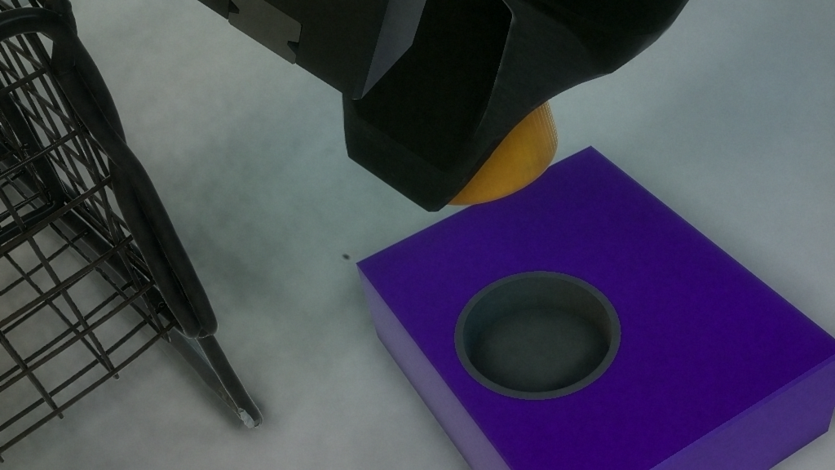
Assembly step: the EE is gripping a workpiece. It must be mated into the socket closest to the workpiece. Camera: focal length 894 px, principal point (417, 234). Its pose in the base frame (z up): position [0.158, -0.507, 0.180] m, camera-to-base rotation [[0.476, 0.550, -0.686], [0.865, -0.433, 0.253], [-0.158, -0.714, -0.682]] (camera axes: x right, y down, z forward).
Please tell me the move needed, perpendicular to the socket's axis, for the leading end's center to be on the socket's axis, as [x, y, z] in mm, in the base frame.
[16.8, -1.2, 0.0]

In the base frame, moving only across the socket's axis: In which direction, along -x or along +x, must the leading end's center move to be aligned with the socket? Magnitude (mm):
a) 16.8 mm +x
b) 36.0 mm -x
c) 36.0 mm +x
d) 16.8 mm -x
a

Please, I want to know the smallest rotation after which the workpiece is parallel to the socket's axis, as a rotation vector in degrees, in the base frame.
[-4, 8, 0]

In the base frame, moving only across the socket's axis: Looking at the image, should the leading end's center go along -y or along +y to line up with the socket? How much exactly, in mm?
-y, 1.2 mm

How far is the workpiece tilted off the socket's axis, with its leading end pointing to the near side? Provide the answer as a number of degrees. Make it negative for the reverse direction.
+5

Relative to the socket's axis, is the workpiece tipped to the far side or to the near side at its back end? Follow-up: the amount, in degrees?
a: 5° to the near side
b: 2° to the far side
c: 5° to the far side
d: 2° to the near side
c

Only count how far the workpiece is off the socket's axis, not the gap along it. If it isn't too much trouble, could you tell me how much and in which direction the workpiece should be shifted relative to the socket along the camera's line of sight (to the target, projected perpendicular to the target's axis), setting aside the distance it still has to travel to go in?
15.4 mm toward the camera

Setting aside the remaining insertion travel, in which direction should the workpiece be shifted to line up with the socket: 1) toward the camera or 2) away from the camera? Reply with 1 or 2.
1

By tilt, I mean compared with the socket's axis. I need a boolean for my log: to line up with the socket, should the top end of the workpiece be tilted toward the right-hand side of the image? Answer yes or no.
yes

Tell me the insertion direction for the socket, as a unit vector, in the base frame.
[0.00, 0.00, -1.00]
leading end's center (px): (481, 157)
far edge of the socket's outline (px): (528, 277)
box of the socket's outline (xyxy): [462, 277, 611, 391]
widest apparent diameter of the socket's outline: 149 px
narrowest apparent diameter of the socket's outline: 115 px
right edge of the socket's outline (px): (611, 322)
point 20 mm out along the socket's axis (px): (529, 267)
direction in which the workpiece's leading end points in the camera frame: [0.27, 0.75, 0.60]
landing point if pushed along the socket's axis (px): (499, 283)
